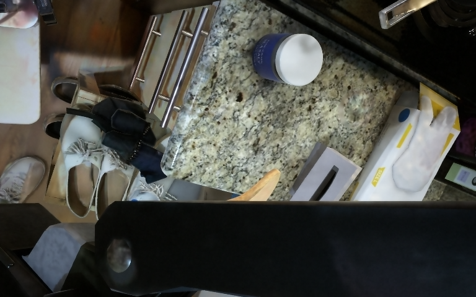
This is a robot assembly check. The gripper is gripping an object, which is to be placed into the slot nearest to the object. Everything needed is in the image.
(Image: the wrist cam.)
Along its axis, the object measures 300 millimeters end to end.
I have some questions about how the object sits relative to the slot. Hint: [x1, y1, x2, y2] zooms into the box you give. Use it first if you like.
[190, 70, 370, 250]
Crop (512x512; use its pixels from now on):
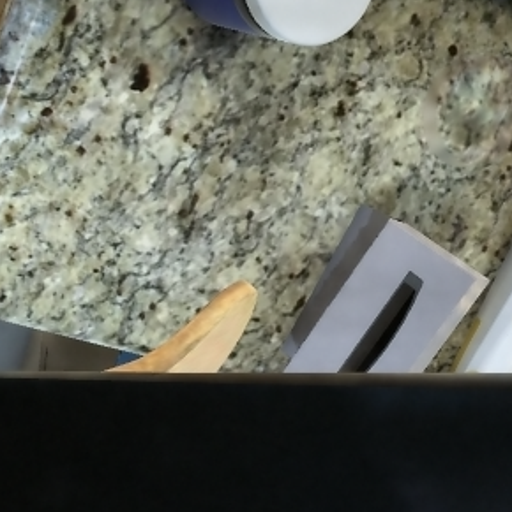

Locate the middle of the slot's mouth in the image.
(377, 338)

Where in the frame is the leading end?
(221, 355)

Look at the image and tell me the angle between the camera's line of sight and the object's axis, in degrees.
13

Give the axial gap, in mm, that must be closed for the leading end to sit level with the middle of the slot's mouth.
Unclear from nearly end-on: probably 156 to 214 mm. A look from the side would settle it.

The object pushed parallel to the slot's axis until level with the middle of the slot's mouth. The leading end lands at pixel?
(377, 340)

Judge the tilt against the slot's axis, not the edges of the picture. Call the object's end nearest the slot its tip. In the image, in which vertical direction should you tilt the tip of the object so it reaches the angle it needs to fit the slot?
Down

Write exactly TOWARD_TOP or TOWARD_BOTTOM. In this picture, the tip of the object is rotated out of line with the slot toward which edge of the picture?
TOWARD_TOP

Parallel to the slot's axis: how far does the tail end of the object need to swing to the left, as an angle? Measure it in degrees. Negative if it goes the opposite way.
10

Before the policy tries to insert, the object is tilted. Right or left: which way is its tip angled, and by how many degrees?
Left, 10 degrees
